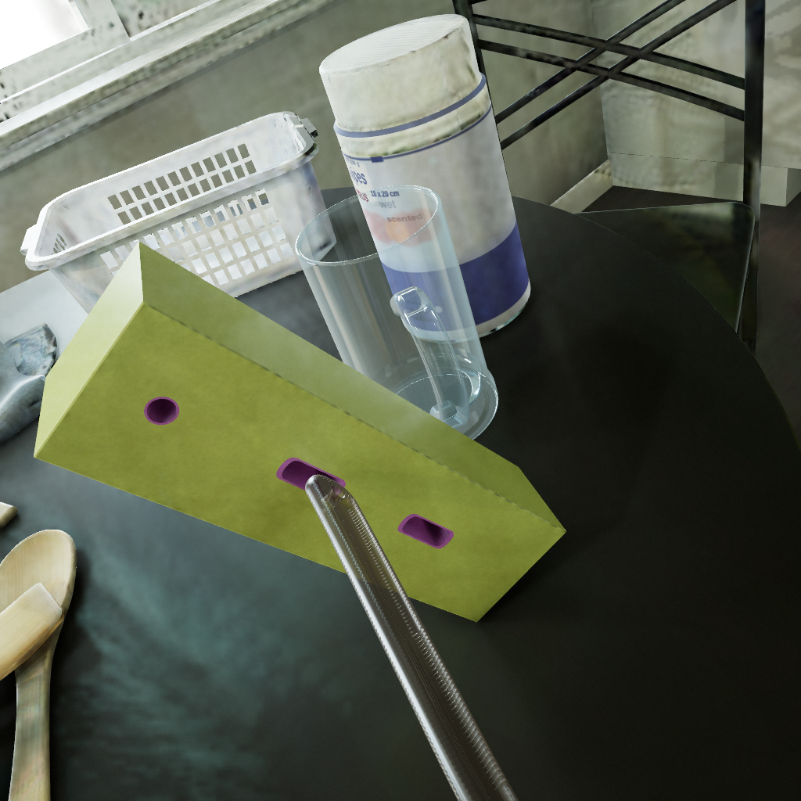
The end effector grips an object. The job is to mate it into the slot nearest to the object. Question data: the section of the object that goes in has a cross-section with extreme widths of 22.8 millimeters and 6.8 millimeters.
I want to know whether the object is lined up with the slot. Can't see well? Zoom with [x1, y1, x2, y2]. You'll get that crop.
[160, 400, 420, 660]
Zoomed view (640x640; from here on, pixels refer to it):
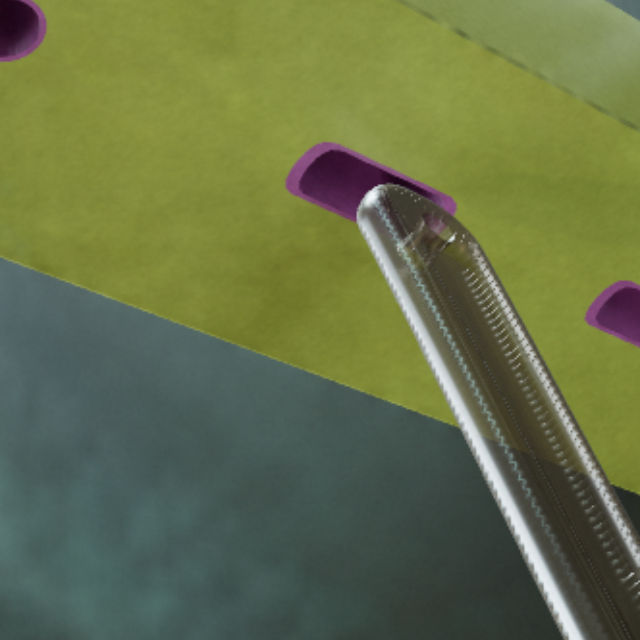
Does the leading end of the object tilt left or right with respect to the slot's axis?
Left
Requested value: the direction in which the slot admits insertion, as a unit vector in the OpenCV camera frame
[-0.32, -0.53, 0.79]
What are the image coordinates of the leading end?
[403, 203]
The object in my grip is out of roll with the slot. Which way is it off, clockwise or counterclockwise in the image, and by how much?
Clockwise, by 2°.
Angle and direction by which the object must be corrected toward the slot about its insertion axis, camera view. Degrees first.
2° counterclockwise
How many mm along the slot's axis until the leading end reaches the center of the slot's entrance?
5 mm
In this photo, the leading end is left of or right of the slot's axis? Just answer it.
Right
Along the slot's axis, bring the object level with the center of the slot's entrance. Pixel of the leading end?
[396, 185]
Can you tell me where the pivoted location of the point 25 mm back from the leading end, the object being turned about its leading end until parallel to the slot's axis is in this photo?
[443, 308]
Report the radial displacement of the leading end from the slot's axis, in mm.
4
